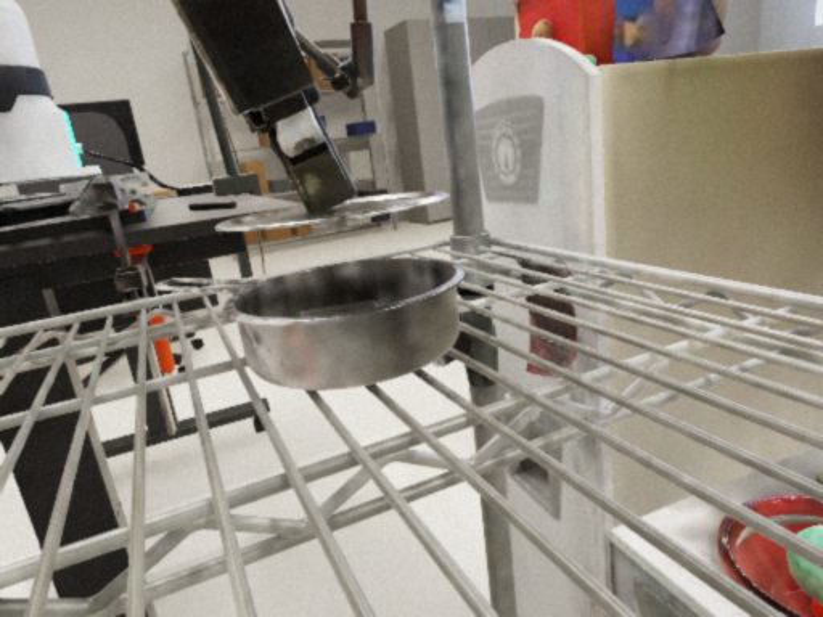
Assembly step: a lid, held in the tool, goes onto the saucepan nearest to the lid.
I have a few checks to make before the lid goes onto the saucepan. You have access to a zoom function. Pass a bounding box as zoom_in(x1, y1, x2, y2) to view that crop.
zoom_in(80, 100, 590, 610)
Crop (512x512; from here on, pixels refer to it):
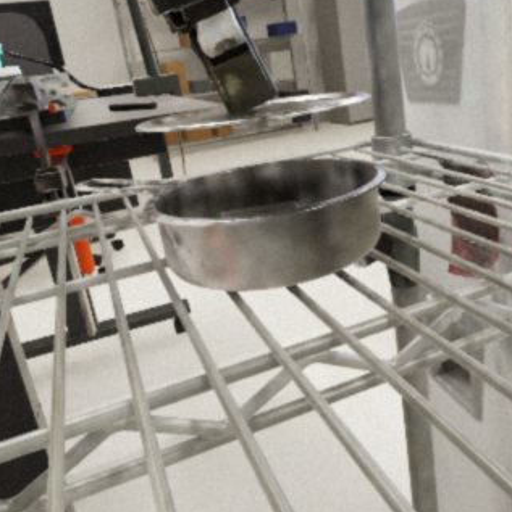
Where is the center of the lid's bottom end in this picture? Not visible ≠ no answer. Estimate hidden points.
[256, 114]
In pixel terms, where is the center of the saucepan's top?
[266, 183]
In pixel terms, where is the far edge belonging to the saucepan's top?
[263, 161]
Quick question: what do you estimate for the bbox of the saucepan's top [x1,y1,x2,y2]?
[144, 156, 386, 221]
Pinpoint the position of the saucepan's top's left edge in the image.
[144, 201]
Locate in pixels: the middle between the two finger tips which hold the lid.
[252, 104]
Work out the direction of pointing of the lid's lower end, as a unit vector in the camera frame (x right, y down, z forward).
[0.13, 0.96, 0.26]
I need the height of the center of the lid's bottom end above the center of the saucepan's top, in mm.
27.0 mm
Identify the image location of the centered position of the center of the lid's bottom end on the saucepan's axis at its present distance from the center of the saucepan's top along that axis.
[256, 118]
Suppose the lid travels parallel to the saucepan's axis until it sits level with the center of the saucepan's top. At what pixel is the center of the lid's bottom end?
[265, 174]
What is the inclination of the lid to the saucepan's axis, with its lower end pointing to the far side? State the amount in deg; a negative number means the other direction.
-1
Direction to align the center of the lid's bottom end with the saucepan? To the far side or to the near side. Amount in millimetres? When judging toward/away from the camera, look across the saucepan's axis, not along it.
Can't tell exactly from this view: somewhere between 23.0 mm to the near side and 9.0 mm to the near side. I'd look again from closer, or from another side.
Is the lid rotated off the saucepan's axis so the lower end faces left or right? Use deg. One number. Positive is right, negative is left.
0
